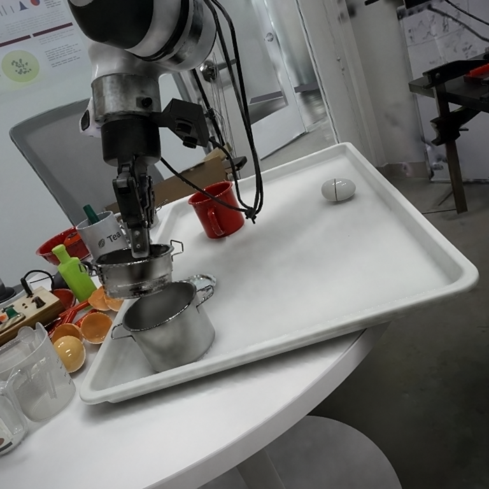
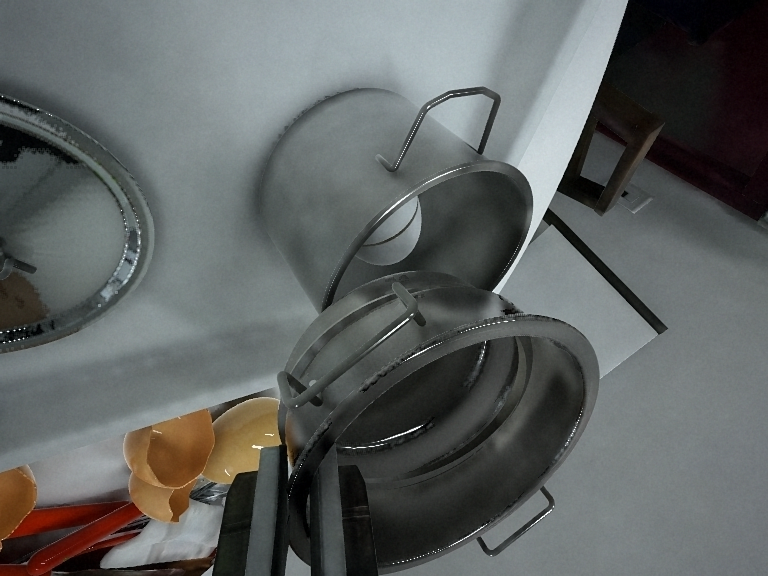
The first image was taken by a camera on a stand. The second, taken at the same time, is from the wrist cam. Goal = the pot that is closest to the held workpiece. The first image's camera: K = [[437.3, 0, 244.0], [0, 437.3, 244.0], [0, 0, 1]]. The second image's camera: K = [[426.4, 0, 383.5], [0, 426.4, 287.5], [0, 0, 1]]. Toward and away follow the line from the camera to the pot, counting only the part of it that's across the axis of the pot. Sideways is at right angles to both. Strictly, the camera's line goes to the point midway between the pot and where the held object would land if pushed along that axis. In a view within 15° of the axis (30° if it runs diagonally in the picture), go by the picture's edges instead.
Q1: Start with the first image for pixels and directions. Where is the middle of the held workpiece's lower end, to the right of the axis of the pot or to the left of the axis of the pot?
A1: Left
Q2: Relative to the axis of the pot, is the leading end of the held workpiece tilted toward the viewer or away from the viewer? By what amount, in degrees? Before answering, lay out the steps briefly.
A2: If it were straight, the held workpiece would be seen about 68° from end-on
It's seen about 74° from end-on
Its rear end leans 74 - 68 = 6° away from the viewer, so its leading end points toward the viewer
=> Toward, 6°
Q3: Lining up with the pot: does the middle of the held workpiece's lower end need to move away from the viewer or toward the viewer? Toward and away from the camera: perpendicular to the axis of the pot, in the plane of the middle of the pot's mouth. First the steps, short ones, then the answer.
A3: The first image: leading end at (139, 288), pot at (159, 304)
The second image: leading end at (392, 366), pot at (436, 277)
Let g be the gap along the axis, d the offset away from the first image's camera, and s the offset to the right in the first image
s ≈ -11.7 mm
In the first image it looks 28.6 mm out along the axis: 0.91 g + 0.42 d + 0.01 s = 28.6
In the second image it looks -33.8 mm across the axis (right is positive): -0.91 d + 0.41 s = -33.8
Solving: g = 16.8 mm, d = 31.9 mm
=> Toward
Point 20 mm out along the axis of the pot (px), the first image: (151, 290)
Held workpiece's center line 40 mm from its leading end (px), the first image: (133, 257)
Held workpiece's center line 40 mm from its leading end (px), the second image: (447, 454)
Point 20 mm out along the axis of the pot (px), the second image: (469, 313)
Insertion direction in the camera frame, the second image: [-0.52, -0.66, 0.55]
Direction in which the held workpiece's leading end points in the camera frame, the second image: [-0.39, -0.49, 0.78]
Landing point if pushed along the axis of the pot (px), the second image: (369, 333)
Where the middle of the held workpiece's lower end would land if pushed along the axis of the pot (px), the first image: (145, 299)
